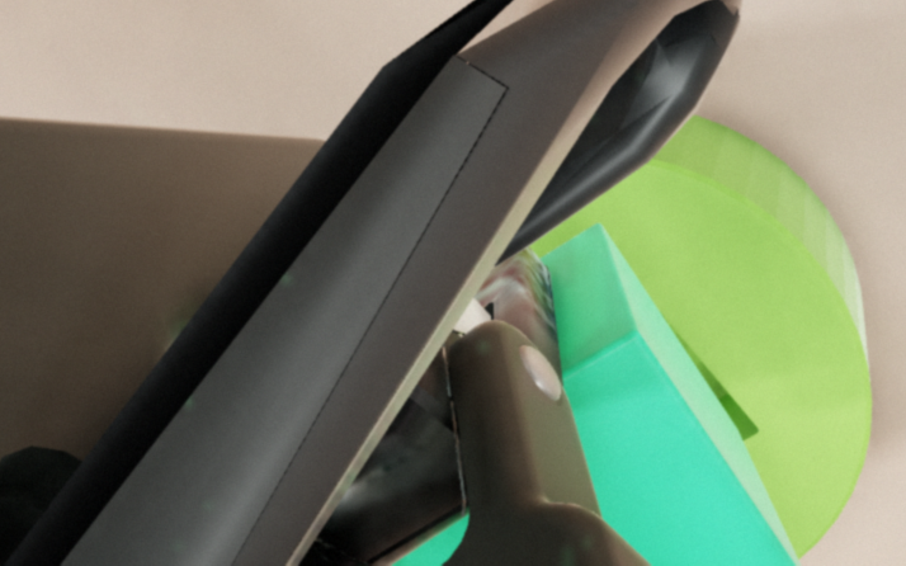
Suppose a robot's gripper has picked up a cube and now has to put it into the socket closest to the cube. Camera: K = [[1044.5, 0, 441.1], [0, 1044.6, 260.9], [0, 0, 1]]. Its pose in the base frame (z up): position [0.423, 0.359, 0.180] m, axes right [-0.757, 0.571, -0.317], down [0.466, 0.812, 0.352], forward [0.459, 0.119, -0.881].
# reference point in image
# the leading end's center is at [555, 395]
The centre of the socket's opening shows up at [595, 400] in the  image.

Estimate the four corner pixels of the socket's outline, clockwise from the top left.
[444, 372], [610, 252], [760, 431], [583, 532]

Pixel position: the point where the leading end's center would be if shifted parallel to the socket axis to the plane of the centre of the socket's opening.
[594, 313]

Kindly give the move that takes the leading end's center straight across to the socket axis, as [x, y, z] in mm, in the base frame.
[8.3, 12.8, 0.0]

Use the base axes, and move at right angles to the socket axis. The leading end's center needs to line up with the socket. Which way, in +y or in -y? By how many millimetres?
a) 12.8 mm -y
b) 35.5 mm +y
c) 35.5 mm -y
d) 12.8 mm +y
d

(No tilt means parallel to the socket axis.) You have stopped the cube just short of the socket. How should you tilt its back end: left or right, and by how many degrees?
Left, 14°

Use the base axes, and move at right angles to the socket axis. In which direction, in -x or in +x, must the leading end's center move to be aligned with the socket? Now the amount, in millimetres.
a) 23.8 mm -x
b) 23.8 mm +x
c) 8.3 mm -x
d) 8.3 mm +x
d

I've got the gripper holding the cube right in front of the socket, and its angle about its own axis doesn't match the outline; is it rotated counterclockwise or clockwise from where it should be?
It's rotated 8° clockwise from where it should be.

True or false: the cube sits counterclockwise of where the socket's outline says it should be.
False.

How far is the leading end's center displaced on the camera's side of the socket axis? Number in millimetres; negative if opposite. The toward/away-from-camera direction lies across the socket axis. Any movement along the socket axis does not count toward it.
+14.2

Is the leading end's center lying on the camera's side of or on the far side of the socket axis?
camera's side

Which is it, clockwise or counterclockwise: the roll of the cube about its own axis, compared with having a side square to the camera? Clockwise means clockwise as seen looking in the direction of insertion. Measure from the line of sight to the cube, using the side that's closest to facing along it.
counterclockwise

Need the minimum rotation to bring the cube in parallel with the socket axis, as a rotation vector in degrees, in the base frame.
[8, 14, 0]

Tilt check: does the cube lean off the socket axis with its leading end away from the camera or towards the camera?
away

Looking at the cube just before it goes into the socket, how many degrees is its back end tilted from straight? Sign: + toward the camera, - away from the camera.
+7°
